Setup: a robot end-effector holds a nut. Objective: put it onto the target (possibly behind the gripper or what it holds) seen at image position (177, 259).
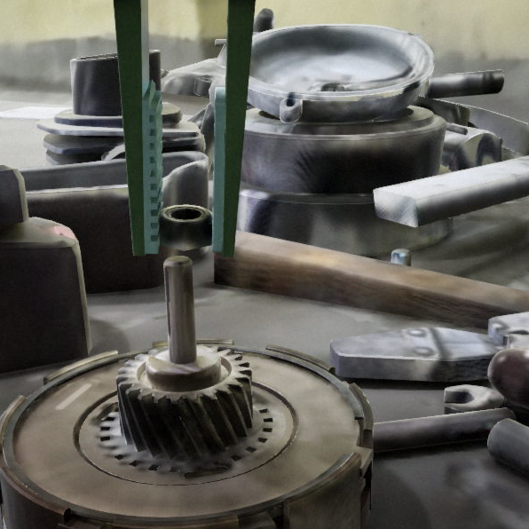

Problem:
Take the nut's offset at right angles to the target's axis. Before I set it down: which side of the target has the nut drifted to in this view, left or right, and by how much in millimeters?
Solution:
Right, 2.7 millimeters
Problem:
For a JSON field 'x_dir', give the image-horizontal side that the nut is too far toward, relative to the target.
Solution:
right
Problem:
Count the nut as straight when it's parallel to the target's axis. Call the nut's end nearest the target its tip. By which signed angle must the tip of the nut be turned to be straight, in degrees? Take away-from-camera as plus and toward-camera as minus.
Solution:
-7°
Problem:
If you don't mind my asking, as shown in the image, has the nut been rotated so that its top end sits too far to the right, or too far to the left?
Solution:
Its top end sits 3° too far to the right.
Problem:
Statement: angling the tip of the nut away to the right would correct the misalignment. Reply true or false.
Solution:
true
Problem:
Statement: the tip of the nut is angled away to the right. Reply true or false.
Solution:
false
